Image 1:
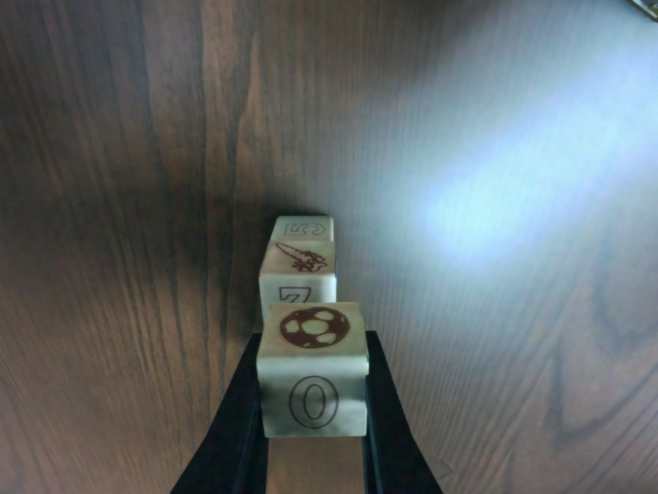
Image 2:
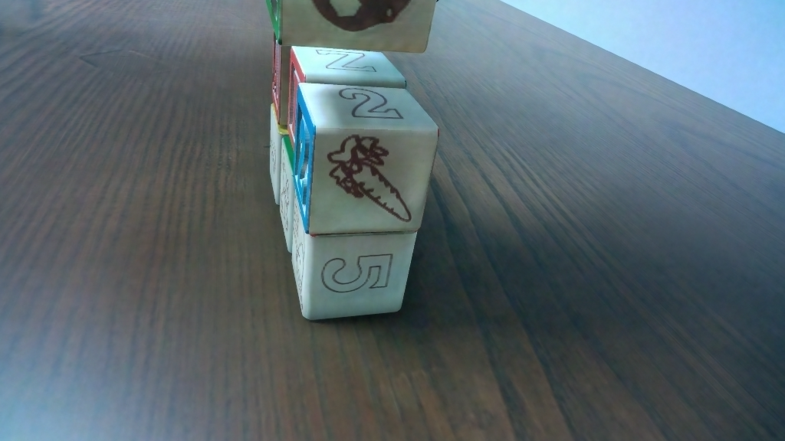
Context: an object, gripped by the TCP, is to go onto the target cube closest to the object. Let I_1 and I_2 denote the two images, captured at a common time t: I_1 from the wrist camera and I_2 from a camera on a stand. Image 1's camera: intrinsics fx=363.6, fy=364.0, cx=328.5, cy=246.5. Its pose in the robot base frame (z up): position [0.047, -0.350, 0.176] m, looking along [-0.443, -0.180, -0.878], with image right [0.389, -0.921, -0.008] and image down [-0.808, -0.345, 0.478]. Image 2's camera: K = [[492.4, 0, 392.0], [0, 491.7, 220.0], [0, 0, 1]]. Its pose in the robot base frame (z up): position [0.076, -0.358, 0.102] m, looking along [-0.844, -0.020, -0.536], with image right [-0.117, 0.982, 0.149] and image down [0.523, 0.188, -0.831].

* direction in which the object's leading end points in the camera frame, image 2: [-0.16, 0.78, 0.61]
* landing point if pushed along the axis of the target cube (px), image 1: [318, 306]
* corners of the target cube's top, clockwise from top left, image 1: [257, 275], [337, 276], [335, 334], [263, 333]
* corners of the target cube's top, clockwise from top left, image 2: [297, 79], [406, 86], [442, 128], [312, 124]
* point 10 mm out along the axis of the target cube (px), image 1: [296, 323]

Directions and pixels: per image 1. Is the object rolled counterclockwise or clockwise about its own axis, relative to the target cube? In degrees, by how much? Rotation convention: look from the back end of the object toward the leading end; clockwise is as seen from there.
1° counterclockwise
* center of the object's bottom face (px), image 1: [316, 336]
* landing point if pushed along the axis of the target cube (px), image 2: [334, 101]
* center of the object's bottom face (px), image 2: [340, 28]
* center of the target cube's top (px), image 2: [365, 103]
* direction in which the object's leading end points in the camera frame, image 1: [-0.01, -0.40, 0.92]
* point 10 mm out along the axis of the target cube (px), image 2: [370, 62]
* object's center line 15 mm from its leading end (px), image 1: [315, 365]

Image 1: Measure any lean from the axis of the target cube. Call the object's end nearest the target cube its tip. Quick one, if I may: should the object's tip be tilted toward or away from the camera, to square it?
Toward

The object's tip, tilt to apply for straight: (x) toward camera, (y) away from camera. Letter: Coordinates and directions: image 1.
x

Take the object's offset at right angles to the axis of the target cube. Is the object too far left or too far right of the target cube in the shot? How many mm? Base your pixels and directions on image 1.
Right, 7.8 mm

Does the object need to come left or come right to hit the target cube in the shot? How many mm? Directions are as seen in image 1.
Left, 7.8 mm

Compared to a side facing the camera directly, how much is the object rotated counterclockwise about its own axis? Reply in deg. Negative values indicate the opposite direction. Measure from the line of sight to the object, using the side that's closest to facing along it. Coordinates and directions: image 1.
3
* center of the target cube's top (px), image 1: [298, 306]
